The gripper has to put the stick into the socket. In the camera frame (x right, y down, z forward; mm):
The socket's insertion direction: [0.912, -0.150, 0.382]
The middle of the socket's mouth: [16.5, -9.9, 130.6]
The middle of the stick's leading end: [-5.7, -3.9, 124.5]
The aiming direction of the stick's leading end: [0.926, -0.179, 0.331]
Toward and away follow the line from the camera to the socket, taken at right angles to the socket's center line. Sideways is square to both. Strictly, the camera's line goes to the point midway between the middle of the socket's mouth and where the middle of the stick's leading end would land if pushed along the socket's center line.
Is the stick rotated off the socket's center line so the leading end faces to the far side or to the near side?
near side
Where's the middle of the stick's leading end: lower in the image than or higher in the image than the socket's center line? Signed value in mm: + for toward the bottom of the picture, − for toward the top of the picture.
2.6
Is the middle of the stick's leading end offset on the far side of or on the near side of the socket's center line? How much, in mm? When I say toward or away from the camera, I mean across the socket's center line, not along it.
far side, 3.0 mm
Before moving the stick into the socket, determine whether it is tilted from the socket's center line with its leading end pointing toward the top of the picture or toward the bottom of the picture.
up
